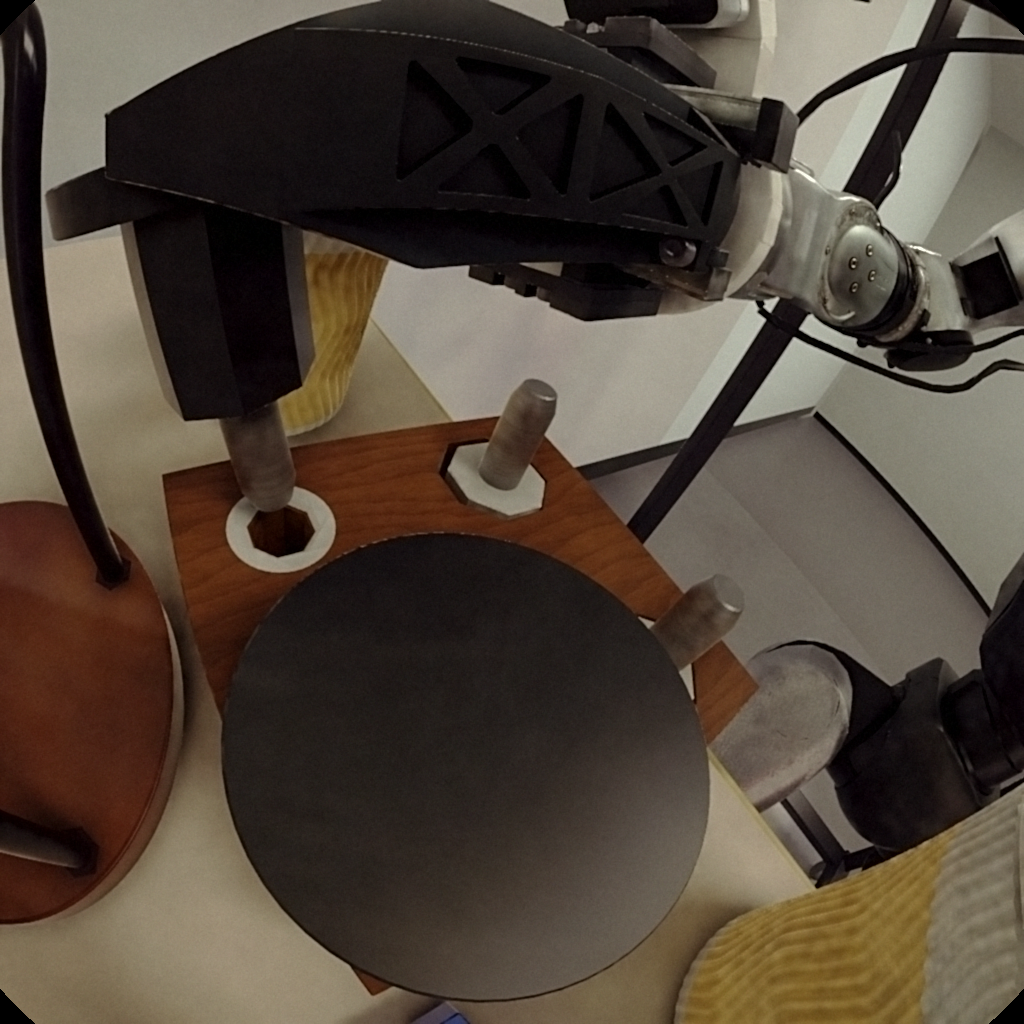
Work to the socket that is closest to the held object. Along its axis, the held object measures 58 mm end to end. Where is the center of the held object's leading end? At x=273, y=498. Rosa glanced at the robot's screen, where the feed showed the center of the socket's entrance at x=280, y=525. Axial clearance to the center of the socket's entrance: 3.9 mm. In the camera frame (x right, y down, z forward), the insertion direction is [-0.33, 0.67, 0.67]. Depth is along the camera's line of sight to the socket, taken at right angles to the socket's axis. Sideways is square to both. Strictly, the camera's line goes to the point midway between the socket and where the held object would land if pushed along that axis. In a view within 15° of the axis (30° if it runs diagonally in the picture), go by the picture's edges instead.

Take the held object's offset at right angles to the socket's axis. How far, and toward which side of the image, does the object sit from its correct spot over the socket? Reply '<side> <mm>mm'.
left 1.2mm
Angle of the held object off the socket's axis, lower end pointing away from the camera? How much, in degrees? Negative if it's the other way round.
-5
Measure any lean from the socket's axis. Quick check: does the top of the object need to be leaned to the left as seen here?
No.
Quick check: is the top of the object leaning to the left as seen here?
Yes.
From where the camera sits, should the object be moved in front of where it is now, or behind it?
in front
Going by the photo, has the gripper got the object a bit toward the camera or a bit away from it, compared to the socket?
A bit away from the camera, 3.1 mm.
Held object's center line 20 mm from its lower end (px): x=245, y=400
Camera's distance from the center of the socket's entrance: 8.9 cm
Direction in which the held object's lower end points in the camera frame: [-0.09, 0.71, 0.70]
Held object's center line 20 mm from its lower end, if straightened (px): x=274, y=404
